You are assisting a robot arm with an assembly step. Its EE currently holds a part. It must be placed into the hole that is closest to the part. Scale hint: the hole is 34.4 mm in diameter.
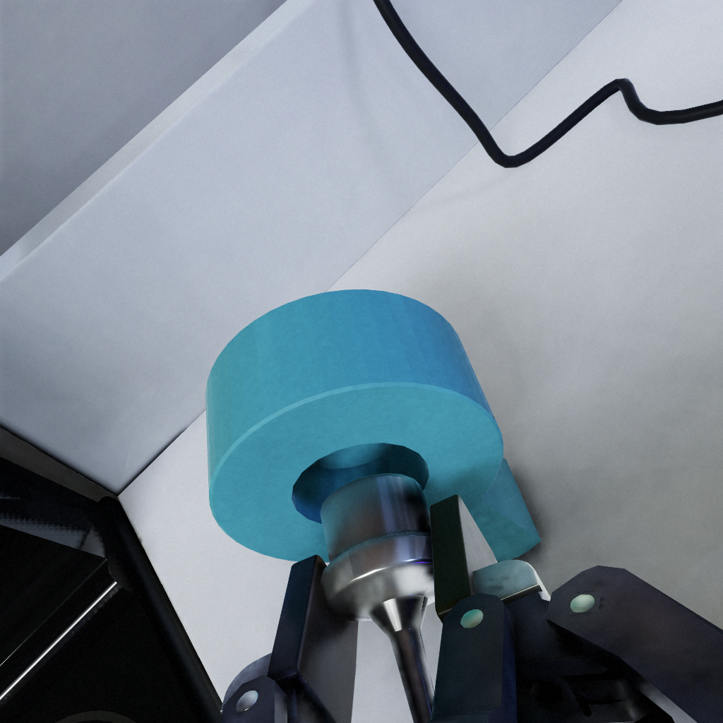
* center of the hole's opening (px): [361, 487]
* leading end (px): [370, 498]
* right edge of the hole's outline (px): [429, 470]
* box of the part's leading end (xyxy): [319, 471, 420, 523]
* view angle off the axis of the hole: 57°
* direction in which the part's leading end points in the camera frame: [-0.22, -0.75, 0.62]
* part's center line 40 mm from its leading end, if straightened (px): [409, 662]
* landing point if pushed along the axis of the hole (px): [368, 491]
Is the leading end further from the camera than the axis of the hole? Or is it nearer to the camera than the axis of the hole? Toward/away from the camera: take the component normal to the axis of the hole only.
further
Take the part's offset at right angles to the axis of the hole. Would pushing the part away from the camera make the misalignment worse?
Yes
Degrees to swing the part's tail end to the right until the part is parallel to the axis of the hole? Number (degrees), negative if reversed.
-1
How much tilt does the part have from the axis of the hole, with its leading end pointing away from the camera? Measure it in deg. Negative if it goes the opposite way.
-6
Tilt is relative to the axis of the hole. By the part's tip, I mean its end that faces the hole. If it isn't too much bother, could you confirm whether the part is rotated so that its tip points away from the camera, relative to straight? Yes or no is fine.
No
